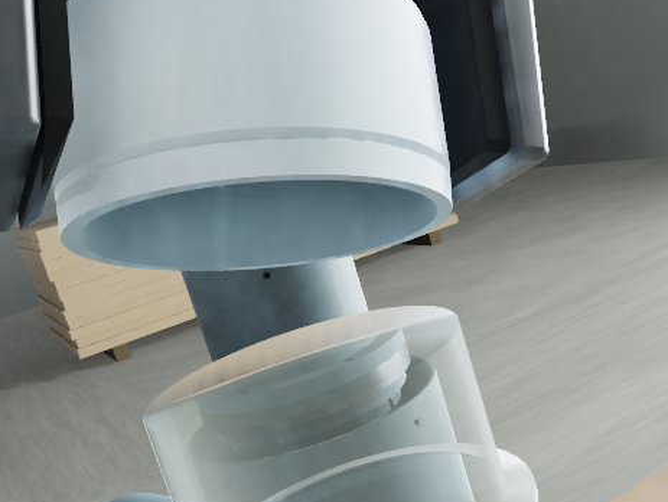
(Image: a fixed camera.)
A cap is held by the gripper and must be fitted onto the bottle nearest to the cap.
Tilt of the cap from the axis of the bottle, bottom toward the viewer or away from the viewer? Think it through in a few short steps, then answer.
If it were straight, the cap would be seen about 84° from end-on
It's seen about 104° from end-on
Its rear end leans 104 - 84 = 20° away from the viewer, so its bottom points toward the viewer
Answer: toward

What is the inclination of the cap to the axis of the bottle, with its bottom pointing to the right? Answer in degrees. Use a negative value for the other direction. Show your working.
Bottom at [267, 230]
20 mm back along its center line: [248, 42]
If it were straight, that would be at [202, 29]
The difference has a component of 41.5 px to the right
At about 10.34 px/mm, that's 41.5 / 10.34 = 4.0 mm
Its rear end leans asin(4.0 / 20) = 12° that way, so its bottom points to the left
Answer: -12

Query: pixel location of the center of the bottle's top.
[305, 361]

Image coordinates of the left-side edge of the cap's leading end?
[66, 249]

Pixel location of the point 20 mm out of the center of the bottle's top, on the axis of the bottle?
[244, 174]

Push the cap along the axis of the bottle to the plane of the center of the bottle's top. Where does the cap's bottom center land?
[309, 360]
